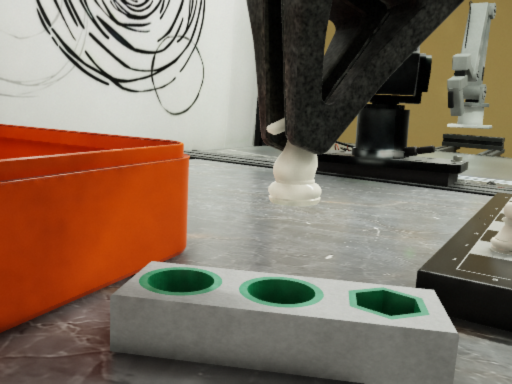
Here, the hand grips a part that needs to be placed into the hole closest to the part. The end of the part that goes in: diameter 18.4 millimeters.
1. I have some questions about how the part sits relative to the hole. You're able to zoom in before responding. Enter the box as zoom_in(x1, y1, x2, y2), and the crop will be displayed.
zoom_in(160, 90, 430, 360)
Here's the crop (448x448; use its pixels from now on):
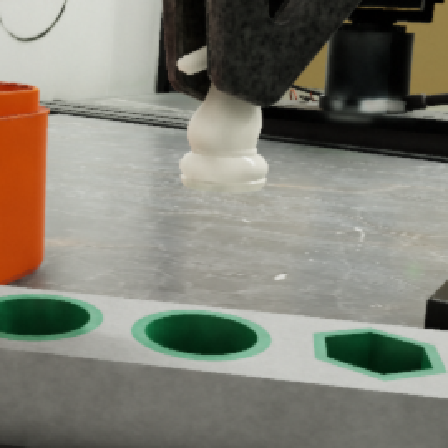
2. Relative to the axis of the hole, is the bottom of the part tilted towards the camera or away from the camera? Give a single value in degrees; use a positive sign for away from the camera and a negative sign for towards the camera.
0
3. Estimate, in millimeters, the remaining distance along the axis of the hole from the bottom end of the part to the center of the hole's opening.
30.7 mm
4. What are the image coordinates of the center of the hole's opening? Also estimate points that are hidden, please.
x=201, y=333
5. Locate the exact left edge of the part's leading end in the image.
x=180, y=183
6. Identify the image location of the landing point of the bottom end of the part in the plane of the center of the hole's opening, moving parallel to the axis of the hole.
x=213, y=325
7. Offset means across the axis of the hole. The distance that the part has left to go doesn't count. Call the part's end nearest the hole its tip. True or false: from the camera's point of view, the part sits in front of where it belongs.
False
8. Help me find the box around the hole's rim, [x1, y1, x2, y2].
[145, 314, 257, 355]
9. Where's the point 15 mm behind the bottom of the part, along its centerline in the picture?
x=225, y=114
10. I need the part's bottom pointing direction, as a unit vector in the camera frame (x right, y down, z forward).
[-0.03, 0.99, 0.16]
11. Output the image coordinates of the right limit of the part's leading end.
x=265, y=187
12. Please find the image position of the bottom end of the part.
x=222, y=185
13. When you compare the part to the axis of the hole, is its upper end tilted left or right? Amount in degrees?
left, 2 deg
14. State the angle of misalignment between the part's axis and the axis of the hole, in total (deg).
2 deg
